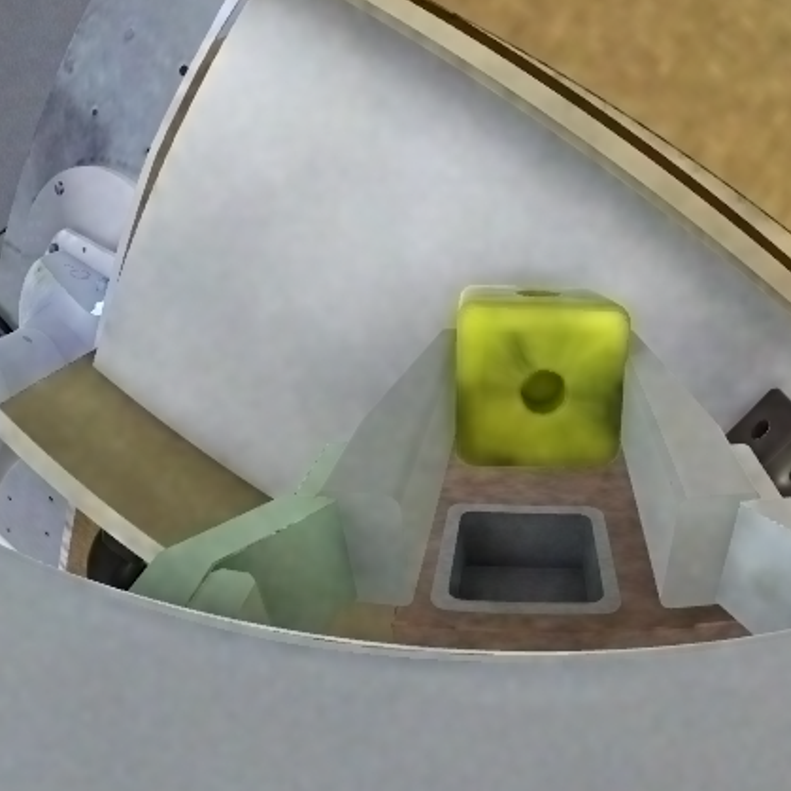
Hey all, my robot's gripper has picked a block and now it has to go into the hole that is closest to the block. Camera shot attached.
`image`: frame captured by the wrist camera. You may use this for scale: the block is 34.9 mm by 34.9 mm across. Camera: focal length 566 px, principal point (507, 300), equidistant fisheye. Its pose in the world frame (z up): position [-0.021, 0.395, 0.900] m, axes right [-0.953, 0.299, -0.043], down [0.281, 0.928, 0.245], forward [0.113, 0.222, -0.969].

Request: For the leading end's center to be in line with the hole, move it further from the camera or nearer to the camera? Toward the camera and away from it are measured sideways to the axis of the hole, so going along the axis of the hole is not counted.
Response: Nearer

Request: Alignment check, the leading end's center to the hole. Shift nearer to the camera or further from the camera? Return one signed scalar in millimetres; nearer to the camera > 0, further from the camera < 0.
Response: 3

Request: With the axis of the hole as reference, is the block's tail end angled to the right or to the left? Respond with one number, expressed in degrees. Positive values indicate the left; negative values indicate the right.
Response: 0

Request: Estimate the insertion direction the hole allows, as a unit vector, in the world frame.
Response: [0.32, 0.95, 0.00]

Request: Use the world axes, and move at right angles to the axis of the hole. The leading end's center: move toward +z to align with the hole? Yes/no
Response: Yes

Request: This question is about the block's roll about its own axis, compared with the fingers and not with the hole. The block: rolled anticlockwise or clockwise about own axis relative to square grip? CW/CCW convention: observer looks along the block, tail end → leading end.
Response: Anticlockwise

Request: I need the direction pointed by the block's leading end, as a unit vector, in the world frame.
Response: [0.33, 0.94, 0.11]

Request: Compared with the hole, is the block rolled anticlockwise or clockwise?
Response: Anticlockwise

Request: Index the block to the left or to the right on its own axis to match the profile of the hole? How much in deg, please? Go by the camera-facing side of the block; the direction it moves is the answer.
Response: Left, 5°

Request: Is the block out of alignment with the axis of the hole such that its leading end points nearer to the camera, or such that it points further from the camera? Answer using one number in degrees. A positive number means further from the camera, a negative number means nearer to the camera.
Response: -6

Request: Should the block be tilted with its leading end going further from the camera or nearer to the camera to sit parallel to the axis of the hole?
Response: Further
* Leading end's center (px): (531, 441)
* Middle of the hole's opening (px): (526, 553)
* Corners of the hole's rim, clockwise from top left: (461, 510), (590, 513), (605, 602), (446, 598)
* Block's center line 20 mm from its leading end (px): (535, 359)
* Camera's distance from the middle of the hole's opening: 15.0 cm
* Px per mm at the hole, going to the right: 3.9
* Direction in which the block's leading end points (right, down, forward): [-0.04, 0.99, 0.14]
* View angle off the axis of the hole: 50°
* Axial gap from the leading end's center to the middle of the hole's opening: 32 mm
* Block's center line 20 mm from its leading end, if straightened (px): (534, 362)
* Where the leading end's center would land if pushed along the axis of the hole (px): (525, 546)
